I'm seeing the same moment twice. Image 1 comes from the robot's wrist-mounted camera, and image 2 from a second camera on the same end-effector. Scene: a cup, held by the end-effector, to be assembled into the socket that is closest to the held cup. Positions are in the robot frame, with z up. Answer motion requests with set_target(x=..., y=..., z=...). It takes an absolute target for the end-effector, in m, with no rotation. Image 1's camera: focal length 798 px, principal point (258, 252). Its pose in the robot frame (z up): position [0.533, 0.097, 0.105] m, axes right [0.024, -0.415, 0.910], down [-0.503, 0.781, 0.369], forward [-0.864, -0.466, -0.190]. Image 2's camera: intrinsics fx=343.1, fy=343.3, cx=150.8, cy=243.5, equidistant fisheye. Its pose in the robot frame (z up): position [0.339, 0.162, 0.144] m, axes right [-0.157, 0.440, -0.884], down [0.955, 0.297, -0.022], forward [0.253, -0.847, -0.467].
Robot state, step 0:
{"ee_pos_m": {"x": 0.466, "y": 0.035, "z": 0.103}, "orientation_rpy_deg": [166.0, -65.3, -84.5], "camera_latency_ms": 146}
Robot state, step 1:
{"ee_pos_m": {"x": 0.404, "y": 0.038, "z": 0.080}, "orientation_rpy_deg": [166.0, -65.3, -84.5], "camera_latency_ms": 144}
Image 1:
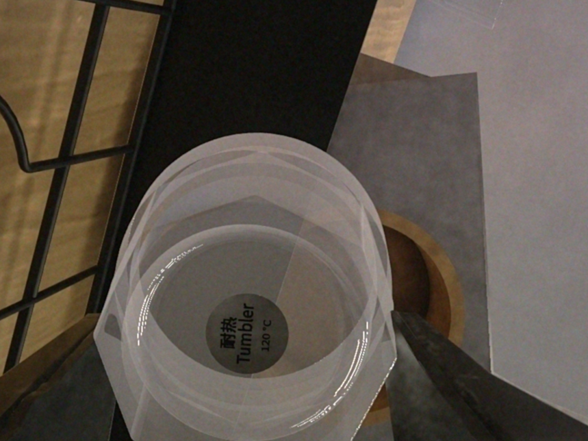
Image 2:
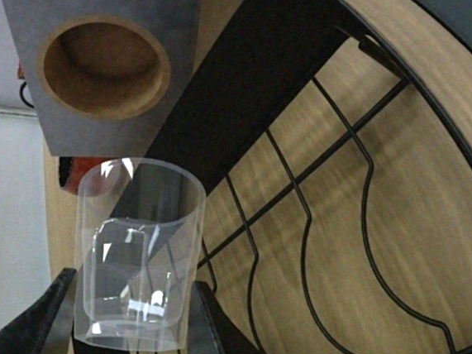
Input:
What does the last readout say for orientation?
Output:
[166.0, -65.3, -84.5]
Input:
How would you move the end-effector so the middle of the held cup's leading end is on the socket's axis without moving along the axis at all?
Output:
set_target(x=0.387, y=0.047, z=0.116)
